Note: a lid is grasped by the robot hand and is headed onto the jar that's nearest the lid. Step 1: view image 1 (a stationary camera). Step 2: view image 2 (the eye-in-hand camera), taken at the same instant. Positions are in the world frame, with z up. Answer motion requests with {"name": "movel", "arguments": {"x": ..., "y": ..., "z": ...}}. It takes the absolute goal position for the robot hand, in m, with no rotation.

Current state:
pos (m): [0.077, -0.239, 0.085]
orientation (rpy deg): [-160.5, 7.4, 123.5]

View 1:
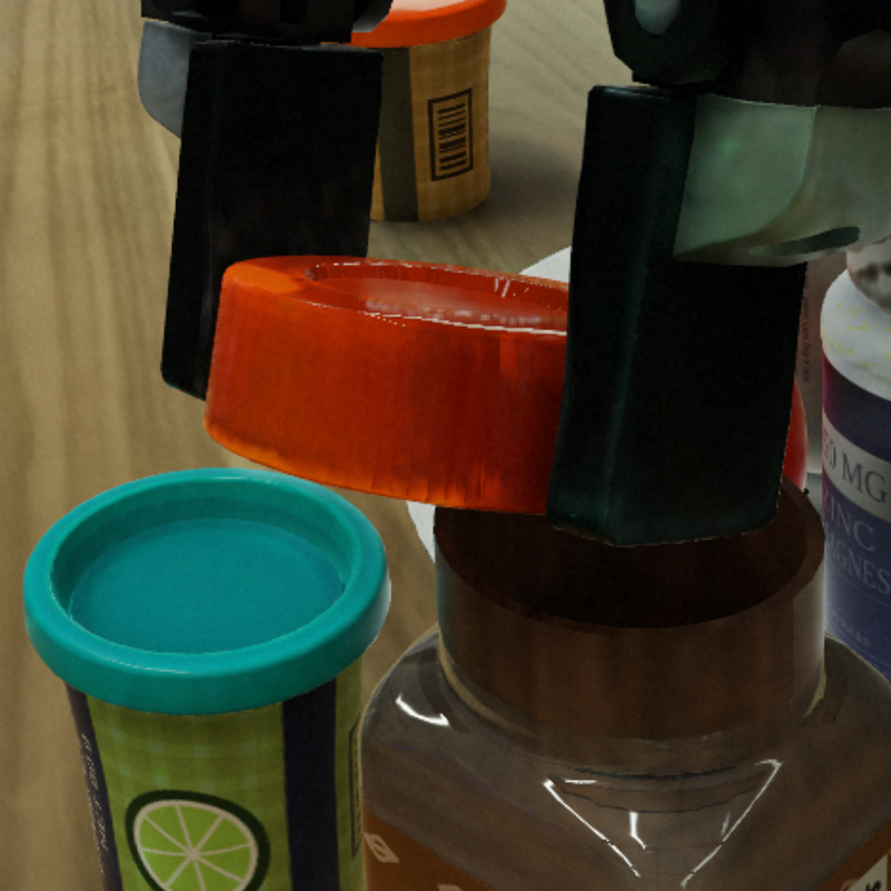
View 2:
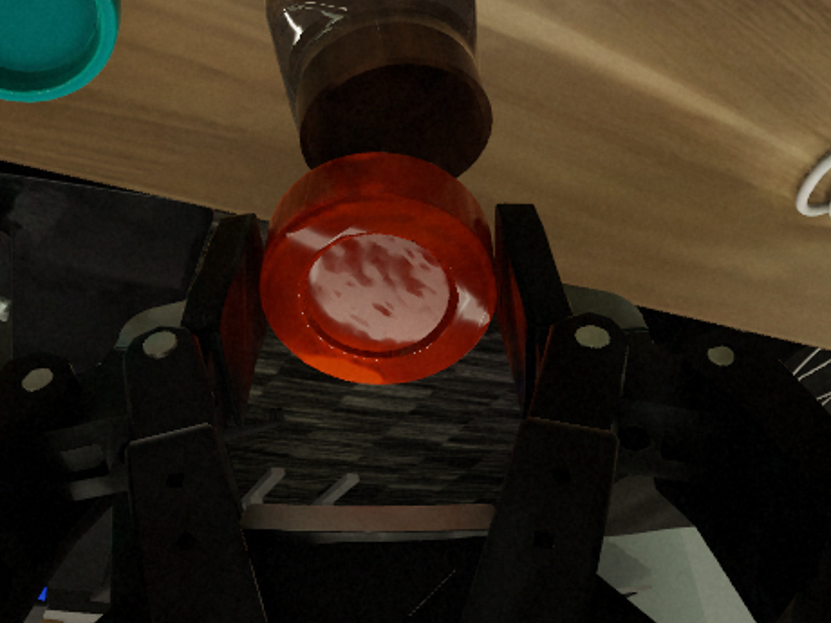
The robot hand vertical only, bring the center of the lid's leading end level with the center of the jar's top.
{"name": "movel", "arguments": {"x": 0.077, "y": -0.239, "z": 0.072}}

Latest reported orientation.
[-160.5, 7.4, 123.5]
